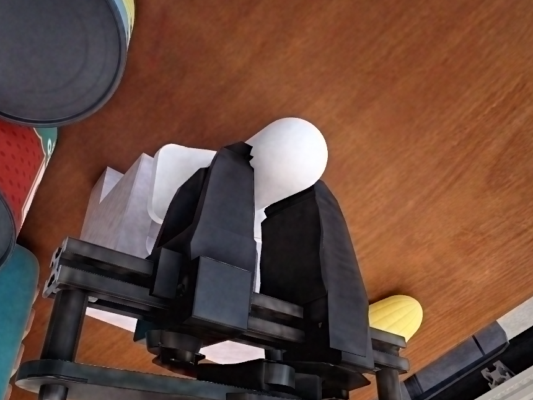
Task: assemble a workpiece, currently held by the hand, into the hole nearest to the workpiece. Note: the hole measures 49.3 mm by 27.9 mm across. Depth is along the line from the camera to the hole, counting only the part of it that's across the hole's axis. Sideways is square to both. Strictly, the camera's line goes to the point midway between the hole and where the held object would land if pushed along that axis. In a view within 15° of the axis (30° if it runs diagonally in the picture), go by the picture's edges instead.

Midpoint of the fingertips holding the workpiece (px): (265, 170)
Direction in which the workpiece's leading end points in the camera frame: [-0.47, 0.23, 0.85]
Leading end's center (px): (216, 197)
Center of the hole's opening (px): (206, 249)
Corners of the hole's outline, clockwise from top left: (158, 194), (258, 245), (254, 304), (142, 254)
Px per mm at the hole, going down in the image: 2.6

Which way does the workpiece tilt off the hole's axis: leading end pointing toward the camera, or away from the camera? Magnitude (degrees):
Away, 20°

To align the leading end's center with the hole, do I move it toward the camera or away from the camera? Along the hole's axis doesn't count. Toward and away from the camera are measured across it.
Away
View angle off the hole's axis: 43°

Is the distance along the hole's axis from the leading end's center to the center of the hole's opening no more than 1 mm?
No

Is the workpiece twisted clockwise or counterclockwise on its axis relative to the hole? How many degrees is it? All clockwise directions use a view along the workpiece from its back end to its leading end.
Counterclockwise, 13°

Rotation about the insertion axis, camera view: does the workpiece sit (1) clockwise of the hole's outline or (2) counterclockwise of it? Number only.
2

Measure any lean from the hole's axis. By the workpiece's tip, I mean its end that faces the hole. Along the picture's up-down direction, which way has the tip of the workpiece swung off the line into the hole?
Upward

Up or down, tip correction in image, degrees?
Down 7°
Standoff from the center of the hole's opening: 29 mm
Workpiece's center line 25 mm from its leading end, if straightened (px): (262, 157)

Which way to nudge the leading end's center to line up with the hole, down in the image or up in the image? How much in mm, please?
Down, 12 mm
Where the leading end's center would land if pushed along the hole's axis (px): (173, 234)

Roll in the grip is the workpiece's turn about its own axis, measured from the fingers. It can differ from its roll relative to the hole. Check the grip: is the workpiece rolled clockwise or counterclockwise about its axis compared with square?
Counterclockwise
